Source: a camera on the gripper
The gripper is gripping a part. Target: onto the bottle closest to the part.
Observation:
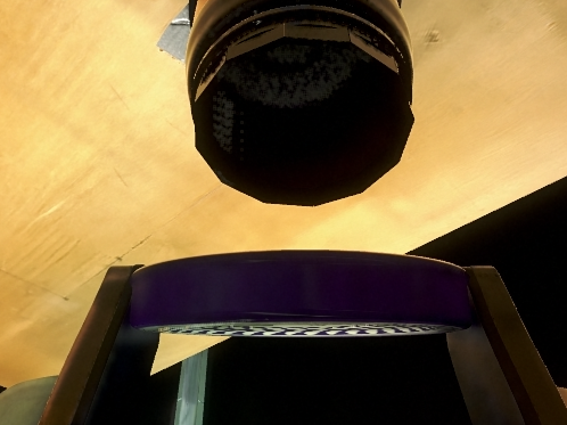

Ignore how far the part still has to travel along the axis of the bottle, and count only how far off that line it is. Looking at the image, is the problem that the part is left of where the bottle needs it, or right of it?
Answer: It's left of it.
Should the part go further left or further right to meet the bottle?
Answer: right
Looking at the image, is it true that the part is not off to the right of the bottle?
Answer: Yes
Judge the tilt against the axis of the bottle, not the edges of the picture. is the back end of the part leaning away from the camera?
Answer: yes
